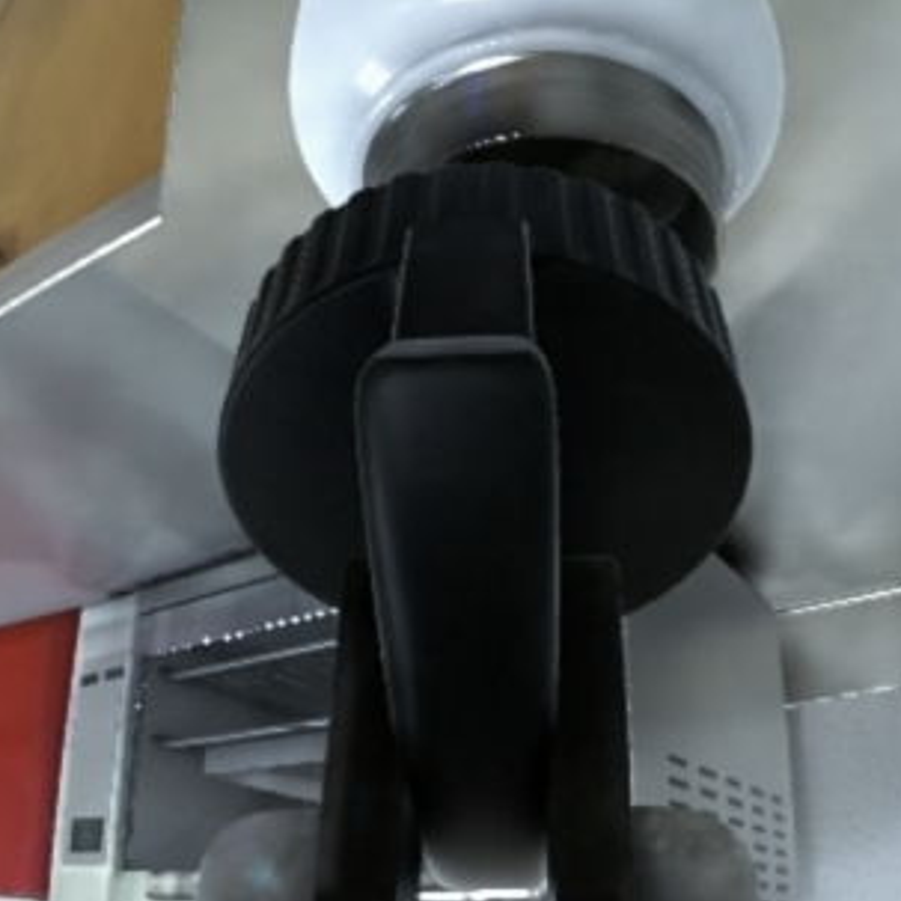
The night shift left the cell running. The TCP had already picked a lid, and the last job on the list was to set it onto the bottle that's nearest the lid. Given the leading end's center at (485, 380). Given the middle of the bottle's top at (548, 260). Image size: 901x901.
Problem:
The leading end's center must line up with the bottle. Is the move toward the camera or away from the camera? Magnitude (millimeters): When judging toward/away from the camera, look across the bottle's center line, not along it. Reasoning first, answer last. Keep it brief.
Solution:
Leading end at (485, 380), bottle at (548, 260)
Gap along the axis ≈ 26.6 mm
Pushed straight on, it lands at (483, 237)
Its miss has a component of 25.0 px toward the camera
Scale that way ≈ 4.07 px/mm
Offset = 25.0 / 4.07 = 6.1 mm
Answer: Away, 6.1 mm
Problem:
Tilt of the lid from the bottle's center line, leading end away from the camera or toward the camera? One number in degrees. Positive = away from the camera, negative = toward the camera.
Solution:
18
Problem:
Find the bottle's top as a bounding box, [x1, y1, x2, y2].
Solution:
[372, 132, 728, 359]
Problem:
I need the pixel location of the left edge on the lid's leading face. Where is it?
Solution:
(246, 391)
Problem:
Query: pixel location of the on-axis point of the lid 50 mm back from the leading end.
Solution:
(484, 675)
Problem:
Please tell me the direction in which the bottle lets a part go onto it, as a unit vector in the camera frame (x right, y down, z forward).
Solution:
[0.01, -0.91, 0.42]
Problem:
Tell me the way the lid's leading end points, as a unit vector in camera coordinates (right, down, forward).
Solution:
[0.03, -0.72, 0.69]
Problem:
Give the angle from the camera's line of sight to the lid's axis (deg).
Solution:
39 deg
